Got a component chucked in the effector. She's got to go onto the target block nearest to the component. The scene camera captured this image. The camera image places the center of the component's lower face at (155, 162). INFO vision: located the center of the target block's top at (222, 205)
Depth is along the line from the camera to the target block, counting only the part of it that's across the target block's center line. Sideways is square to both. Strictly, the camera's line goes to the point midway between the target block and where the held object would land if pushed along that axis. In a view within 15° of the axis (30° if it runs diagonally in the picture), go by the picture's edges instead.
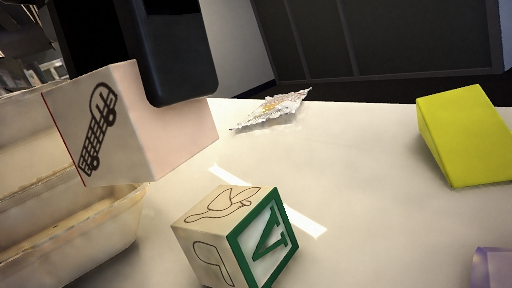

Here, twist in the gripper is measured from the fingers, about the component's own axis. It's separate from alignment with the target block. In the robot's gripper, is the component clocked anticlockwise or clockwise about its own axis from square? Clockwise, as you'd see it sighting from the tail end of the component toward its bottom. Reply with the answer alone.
Anticlockwise
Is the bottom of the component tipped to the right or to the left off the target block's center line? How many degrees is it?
Left, 3°
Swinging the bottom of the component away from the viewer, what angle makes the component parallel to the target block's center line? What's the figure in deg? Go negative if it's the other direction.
2
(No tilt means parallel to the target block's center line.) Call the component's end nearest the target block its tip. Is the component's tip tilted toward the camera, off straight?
Yes.
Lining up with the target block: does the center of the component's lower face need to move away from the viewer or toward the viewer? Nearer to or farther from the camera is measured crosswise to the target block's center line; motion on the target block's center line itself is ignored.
Away
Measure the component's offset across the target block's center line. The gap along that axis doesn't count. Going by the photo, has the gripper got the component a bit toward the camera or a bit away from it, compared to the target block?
A bit toward the camera, 12.0 mm.
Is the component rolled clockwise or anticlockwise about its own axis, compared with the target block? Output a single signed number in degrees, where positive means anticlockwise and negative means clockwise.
10
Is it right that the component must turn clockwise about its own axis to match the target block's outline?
Yes
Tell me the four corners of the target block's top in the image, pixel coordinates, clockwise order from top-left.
(168, 225), (220, 183), (277, 185), (226, 237)
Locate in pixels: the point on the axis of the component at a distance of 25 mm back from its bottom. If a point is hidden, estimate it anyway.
(122, 82)
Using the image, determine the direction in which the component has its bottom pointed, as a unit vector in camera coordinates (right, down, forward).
[0.29, 0.92, 0.27]
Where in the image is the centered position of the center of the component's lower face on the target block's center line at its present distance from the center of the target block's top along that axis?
(193, 136)
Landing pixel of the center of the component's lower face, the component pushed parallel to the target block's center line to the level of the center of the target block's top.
(192, 238)
